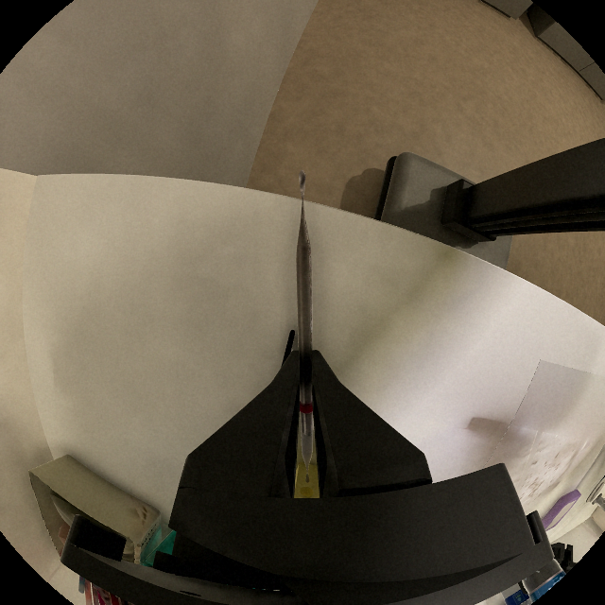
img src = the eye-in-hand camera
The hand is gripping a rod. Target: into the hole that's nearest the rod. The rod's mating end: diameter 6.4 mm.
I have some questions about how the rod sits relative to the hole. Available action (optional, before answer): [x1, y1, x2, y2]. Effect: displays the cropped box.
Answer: [260, 430, 360, 530]
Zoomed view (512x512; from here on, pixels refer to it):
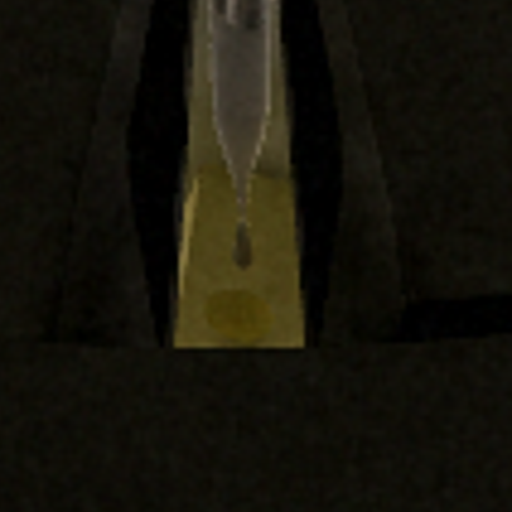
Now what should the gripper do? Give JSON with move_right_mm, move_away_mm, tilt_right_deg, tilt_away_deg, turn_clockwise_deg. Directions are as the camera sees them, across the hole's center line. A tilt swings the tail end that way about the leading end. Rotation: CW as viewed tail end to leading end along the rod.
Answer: {"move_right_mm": 1.9, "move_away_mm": -5.8, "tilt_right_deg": 12, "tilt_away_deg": 12, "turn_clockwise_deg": 0}
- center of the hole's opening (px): [239, 314]
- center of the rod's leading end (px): [243, 267]
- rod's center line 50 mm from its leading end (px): [239, 15]
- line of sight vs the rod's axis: 34°
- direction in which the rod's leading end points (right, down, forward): [0.02, 0.96, 0.29]
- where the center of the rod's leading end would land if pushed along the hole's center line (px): [237, 280]
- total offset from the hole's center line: 6 mm
